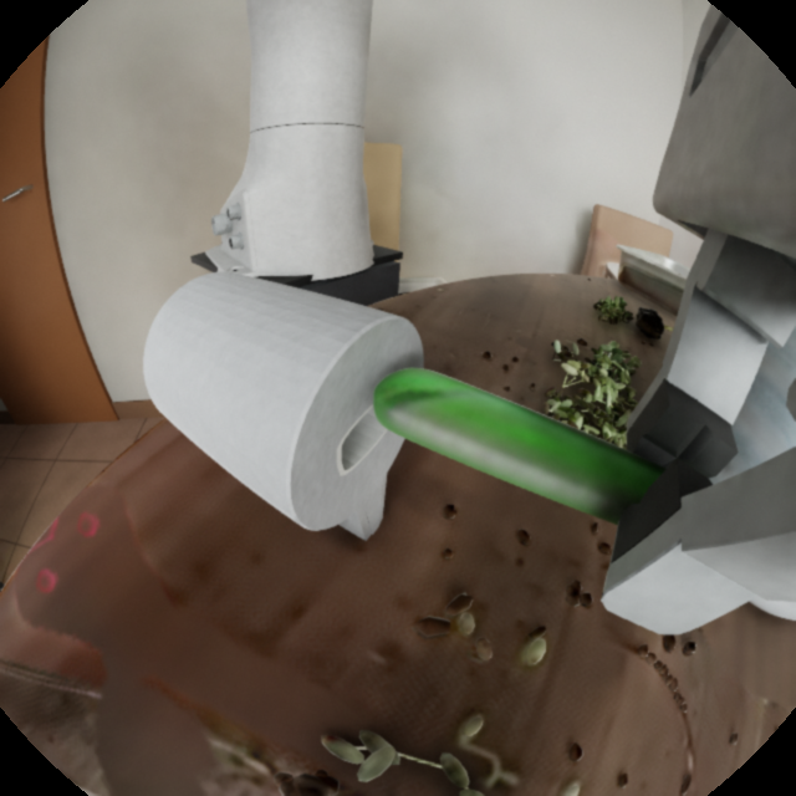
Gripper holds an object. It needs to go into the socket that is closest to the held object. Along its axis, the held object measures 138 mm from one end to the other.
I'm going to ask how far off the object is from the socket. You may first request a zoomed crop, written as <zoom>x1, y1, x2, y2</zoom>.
<zoom>220, 160, 690, 630</zoom>
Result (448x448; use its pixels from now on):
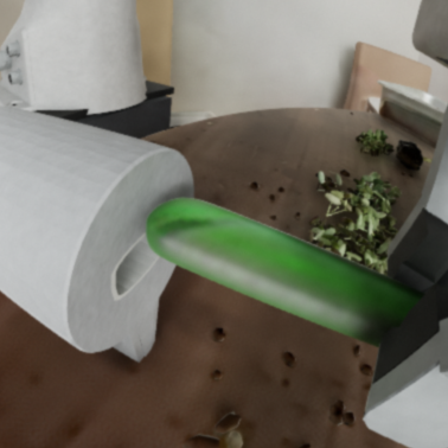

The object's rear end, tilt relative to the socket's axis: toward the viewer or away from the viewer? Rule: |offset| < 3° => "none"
none

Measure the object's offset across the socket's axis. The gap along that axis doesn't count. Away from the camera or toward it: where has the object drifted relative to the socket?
Toward it

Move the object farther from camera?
Yes

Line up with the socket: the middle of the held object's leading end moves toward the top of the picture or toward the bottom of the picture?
Down
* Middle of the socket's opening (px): (142, 257)
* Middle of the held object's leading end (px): (154, 215)
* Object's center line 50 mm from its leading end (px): (393, 317)
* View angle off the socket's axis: 66°
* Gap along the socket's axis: 3 mm
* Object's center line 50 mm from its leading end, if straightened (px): (394, 315)
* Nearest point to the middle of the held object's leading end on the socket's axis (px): (152, 262)
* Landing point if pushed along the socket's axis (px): (143, 211)
